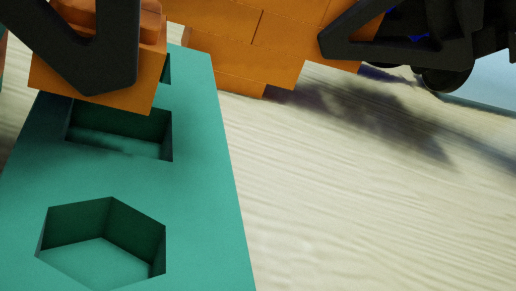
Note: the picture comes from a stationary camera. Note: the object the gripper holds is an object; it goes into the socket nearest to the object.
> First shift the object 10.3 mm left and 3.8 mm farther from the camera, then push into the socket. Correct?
No. That move goes the wrong way. Move the object 10.3 mm right and 3.8 mm farther from the camera. Then guide it straight in.
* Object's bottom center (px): (96, 77)
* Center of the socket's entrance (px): (121, 123)
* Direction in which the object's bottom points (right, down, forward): [-0.35, 0.81, 0.46]
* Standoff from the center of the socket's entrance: 15.8 mm
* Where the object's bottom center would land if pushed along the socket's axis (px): (87, 122)
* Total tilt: 1°
